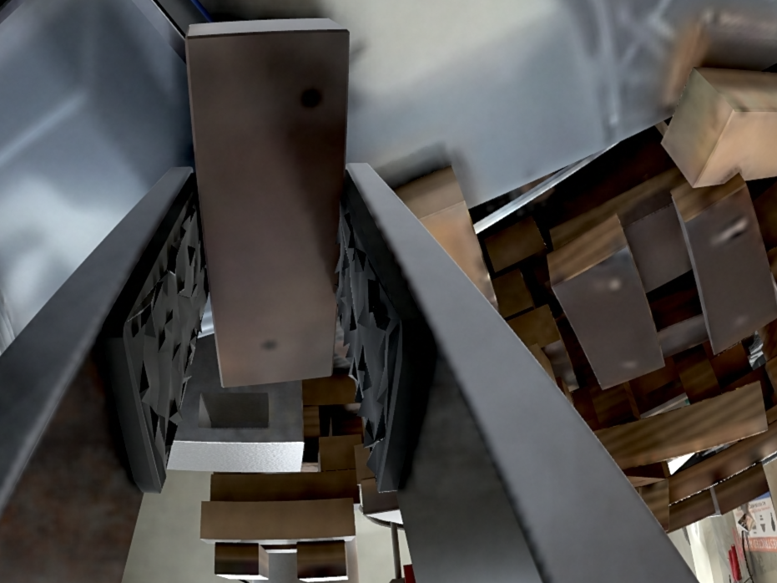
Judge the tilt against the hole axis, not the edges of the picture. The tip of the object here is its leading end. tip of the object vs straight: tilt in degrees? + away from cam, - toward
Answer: -17°
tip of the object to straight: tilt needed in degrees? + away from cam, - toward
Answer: +17°
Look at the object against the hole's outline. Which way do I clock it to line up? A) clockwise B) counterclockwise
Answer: A
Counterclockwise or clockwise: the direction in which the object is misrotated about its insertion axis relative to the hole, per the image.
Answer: counterclockwise
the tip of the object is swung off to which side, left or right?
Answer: left
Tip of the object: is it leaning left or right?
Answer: Left.
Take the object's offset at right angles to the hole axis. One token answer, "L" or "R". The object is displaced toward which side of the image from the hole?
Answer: R
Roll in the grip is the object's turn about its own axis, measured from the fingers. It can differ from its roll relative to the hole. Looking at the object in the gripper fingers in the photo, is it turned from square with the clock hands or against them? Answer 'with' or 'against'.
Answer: against
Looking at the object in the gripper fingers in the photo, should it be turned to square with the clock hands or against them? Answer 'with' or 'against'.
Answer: with
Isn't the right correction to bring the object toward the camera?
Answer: No
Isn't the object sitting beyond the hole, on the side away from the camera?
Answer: No
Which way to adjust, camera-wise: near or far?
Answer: Far.
